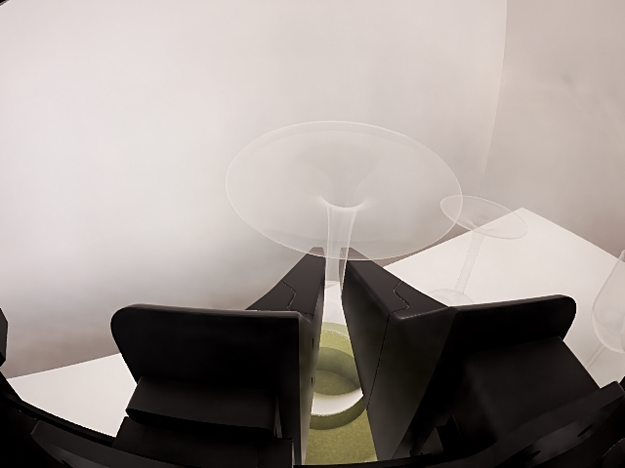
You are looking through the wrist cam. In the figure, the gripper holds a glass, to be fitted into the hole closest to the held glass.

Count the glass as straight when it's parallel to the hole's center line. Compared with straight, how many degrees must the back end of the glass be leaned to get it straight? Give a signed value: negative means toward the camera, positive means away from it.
+15°

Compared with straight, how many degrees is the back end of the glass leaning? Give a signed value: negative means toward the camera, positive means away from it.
-15°

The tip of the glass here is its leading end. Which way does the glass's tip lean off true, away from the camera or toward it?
Away
